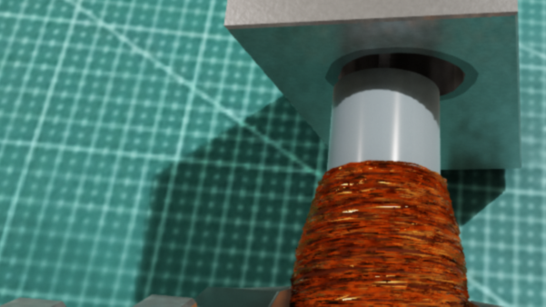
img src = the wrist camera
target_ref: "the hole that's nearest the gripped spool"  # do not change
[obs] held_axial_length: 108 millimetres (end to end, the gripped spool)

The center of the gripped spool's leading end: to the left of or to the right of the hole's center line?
left

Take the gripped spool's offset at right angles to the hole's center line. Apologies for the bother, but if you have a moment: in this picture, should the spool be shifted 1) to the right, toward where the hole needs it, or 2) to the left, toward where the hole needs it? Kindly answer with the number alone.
1

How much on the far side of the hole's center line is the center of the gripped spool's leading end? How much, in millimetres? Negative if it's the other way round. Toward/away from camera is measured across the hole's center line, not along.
-0.4

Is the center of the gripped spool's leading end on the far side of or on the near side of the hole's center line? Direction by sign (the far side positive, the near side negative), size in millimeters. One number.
-0.4

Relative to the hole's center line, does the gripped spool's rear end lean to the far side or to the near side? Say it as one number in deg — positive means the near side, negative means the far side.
6

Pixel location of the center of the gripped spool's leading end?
(386, 93)

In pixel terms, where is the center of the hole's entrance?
(401, 78)

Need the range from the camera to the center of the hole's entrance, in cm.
17.0 cm

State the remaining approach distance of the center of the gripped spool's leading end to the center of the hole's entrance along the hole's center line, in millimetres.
4.1 mm

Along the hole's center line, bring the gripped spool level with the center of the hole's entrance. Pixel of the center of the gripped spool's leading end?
(387, 77)

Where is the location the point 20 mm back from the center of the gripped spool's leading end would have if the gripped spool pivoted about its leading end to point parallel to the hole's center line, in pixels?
(383, 178)
